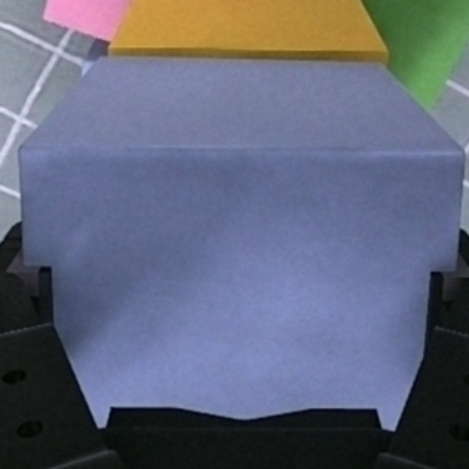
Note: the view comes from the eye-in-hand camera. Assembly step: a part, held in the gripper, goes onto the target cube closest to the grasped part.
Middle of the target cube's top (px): (245, 174)
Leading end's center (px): (239, 191)
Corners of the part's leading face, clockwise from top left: (99, 54), (384, 60), (367, 315), (105, 311)
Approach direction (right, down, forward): [-0.02, -0.38, 0.92]
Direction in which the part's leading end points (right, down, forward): [-0.02, -0.23, 0.97]
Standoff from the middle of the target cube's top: 8.4 mm
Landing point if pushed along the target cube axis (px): (239, 174)
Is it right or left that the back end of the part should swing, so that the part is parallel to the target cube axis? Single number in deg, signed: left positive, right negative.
-0.1
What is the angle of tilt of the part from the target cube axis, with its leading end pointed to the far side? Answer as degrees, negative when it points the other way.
9.2
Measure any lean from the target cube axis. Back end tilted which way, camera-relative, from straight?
Toward the camera.
